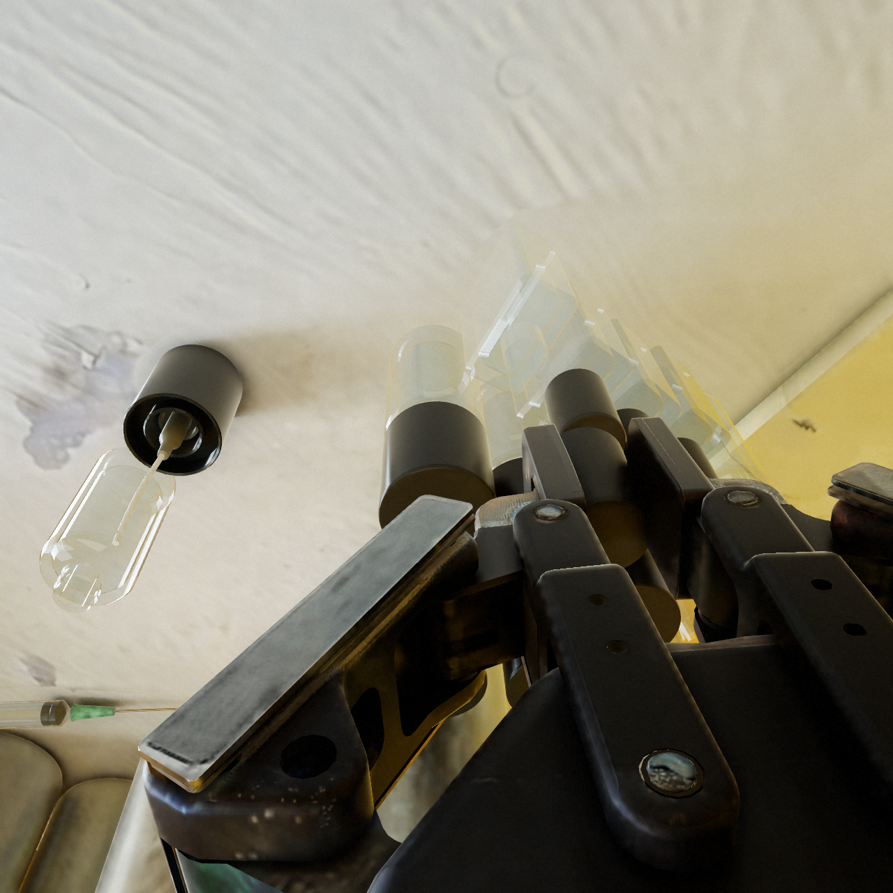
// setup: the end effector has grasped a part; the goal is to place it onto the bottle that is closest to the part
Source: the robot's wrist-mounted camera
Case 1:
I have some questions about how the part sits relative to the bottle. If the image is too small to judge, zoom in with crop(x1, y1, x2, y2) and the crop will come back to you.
crop(450, 310, 720, 580)
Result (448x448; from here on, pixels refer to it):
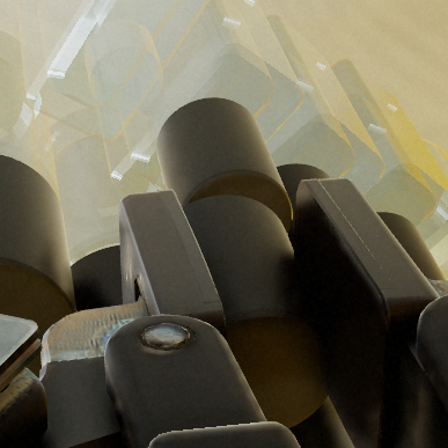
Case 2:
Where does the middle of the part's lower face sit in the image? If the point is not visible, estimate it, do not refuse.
(218, 254)
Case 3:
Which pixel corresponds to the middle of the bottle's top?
(126, 80)
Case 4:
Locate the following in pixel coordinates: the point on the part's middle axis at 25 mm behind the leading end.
(255, 366)
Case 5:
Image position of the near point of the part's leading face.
(203, 198)
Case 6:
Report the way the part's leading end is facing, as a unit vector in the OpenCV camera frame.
[-0.04, -0.54, 0.84]
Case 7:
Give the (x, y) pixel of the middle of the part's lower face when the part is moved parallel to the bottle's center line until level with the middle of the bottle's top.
(168, 95)
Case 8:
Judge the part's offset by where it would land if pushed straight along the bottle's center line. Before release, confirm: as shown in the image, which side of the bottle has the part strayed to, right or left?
Right
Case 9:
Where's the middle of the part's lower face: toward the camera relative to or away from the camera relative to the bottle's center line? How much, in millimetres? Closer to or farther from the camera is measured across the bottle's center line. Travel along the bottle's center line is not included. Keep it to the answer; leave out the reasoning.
Away, 5.0 mm
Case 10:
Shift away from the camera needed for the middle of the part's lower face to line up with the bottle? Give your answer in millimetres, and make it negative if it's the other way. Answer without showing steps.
-5.0
